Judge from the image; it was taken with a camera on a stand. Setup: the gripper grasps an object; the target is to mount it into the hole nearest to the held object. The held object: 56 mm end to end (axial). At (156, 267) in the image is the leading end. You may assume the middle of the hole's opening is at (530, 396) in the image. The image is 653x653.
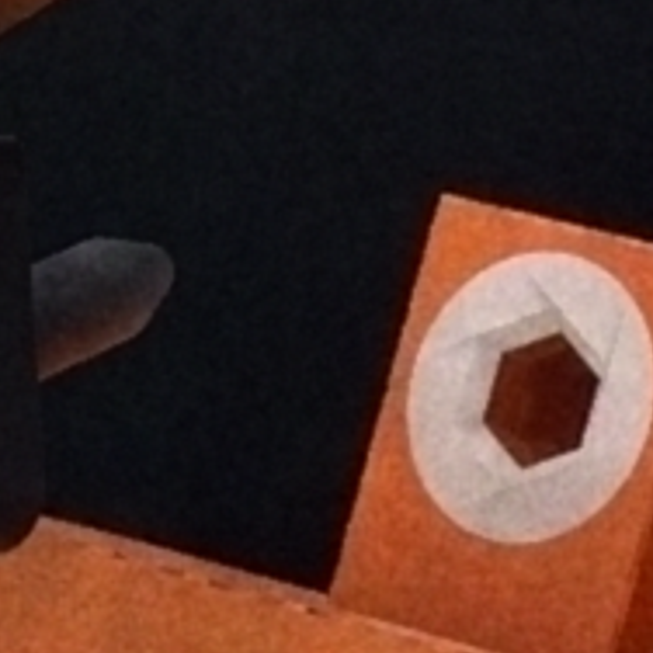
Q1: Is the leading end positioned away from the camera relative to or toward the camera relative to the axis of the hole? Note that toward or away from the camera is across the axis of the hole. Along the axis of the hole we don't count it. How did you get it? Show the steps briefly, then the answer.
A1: Leading end at (156, 267), hole at (530, 396)
Gap along the axis ≈ 30.6 mm
Pushed straight in, it lands at (507, 376)
Its miss has a component of 28.5 px away from the camera
Scale that way ≈ 16.14 px/mm
Offset = 28.5 / 16.14 = 1.8 mm
Final answer: away
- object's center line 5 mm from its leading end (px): (97, 294)
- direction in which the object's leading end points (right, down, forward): [0.59, -0.31, 0.74]
